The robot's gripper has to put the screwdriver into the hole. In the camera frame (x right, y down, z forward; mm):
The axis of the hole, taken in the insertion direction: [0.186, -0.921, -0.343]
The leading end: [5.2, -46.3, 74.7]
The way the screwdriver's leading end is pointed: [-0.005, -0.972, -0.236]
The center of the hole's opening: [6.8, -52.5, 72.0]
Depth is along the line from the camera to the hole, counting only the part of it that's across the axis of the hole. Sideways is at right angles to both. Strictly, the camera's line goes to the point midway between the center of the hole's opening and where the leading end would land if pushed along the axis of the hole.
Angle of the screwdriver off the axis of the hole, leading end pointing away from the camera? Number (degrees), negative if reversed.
7

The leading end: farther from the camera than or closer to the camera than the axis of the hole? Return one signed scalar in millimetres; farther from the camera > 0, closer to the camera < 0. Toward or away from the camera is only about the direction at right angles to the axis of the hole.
0

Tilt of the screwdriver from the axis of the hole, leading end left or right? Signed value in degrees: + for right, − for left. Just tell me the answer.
-11
